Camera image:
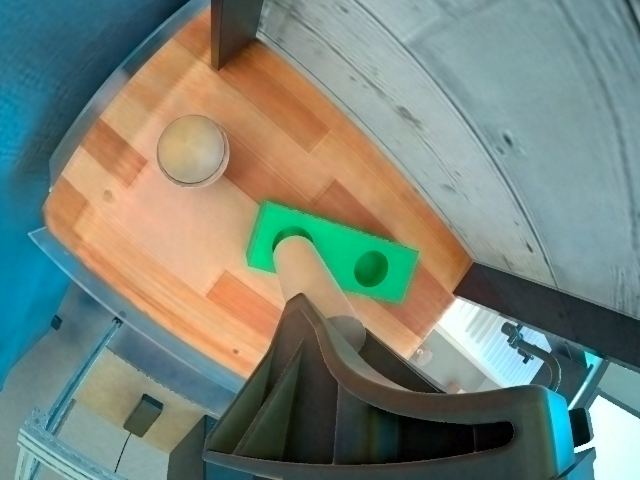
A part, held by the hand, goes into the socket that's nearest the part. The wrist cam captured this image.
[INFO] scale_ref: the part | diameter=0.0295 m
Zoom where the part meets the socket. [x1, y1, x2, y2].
[220, 190, 350, 320]
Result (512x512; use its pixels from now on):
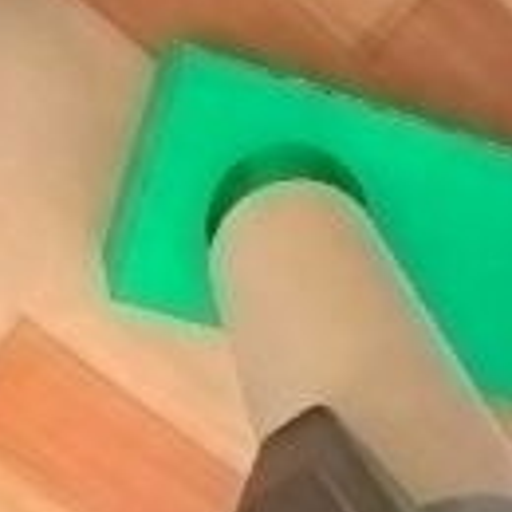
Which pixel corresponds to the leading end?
(293, 260)
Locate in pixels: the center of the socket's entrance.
(288, 225)
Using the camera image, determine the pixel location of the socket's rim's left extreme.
(205, 230)
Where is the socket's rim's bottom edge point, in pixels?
(290, 306)
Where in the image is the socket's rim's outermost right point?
(369, 221)
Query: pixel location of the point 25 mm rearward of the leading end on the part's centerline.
(323, 327)
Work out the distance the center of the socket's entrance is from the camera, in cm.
21.4 cm
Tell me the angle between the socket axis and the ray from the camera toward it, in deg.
16°
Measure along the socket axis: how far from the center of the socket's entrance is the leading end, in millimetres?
Can't tell exactly from this far: probably 0 to 21 mm. A closer look would help.
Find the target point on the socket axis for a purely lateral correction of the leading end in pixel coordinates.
(301, 238)
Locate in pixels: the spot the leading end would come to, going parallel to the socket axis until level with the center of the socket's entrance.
(280, 246)
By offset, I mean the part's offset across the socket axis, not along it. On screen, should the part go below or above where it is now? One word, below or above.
above
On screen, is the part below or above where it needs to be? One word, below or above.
below
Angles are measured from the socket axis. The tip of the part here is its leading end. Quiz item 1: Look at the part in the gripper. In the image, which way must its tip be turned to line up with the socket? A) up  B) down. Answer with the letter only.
B
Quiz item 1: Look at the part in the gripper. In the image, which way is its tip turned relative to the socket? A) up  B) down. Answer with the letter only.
A
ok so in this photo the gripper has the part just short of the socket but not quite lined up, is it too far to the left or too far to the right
too far to the left
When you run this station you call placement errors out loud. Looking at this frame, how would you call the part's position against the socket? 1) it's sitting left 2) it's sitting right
1
